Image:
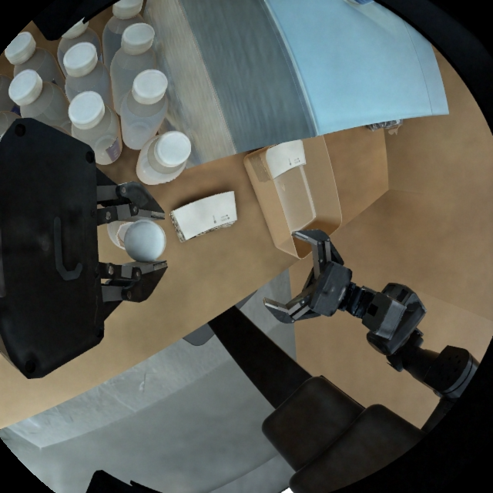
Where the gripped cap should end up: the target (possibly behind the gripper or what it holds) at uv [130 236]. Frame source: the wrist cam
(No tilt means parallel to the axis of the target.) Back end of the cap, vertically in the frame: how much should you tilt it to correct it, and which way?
14°, down
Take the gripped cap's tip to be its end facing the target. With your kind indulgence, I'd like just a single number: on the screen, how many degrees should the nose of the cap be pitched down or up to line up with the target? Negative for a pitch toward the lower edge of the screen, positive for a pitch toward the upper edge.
+14°
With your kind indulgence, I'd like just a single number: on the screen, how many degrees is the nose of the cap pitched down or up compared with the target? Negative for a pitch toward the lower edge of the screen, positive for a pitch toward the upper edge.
-14°
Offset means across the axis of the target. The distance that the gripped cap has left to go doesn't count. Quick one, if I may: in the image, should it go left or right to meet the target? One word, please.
left
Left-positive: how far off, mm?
-13.1 mm
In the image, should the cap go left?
Yes
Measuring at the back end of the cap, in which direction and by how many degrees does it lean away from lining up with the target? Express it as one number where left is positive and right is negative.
+10°
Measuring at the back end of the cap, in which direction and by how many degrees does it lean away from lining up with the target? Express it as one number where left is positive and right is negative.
+10°
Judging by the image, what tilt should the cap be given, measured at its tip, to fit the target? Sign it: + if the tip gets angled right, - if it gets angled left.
-10°
